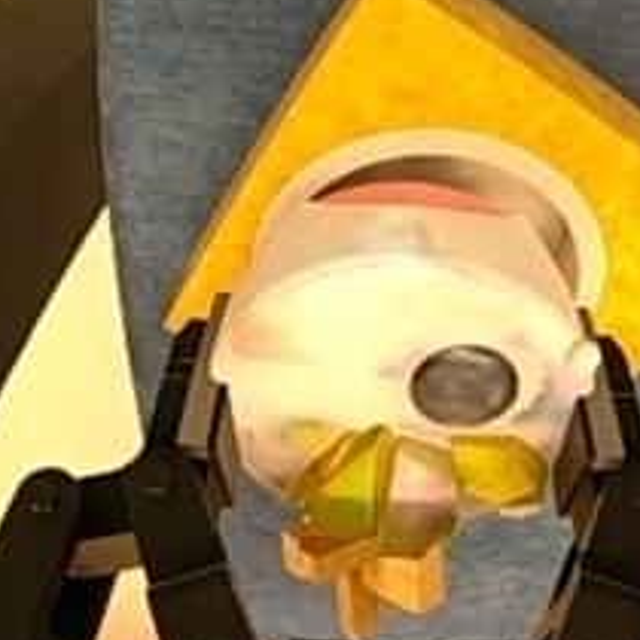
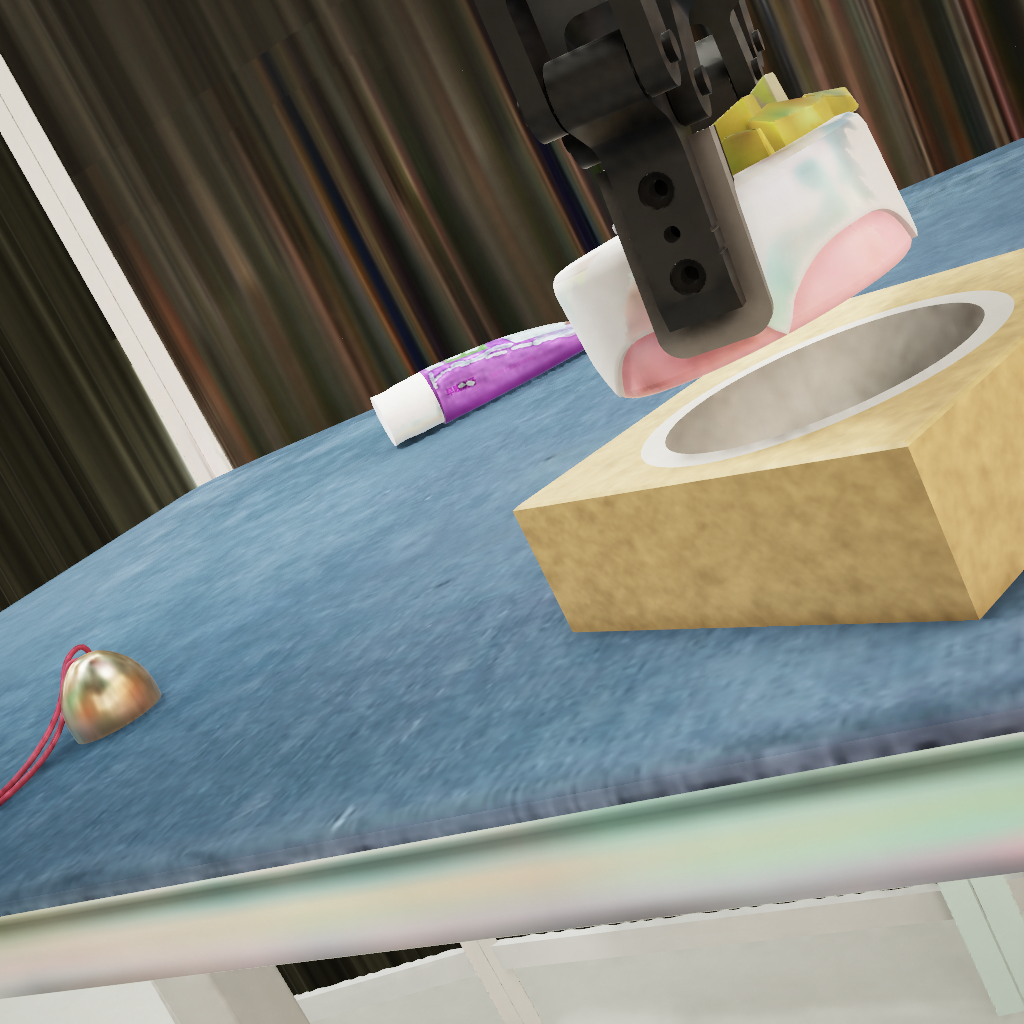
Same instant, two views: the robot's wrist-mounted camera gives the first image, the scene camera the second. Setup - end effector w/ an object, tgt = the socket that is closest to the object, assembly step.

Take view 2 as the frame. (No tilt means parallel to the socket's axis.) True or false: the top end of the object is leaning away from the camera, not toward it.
True

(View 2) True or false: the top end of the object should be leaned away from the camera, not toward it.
False

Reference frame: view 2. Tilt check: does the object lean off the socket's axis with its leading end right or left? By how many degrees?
4° right

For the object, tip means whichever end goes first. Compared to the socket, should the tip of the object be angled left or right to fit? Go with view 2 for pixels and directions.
Left.

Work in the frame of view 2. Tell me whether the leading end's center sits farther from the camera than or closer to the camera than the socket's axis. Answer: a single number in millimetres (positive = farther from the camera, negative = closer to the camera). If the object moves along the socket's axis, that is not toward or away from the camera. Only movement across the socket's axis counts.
-5.4
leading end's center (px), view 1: (401, 319)
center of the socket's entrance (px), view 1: (428, 287)
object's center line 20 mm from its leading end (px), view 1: (401, 387)
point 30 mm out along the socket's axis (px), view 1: (429, 384)
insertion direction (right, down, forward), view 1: [0.00, -0.61, 0.79]
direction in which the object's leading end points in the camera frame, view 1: [-0.03, -0.55, 0.83]
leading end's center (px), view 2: (762, 322)
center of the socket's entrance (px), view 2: (817, 376)
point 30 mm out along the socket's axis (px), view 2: (763, 249)
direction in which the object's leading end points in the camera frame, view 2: [0.49, 0.86, 0.17]
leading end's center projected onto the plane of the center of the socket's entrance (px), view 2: (792, 393)
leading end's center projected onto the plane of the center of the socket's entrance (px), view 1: (403, 269)
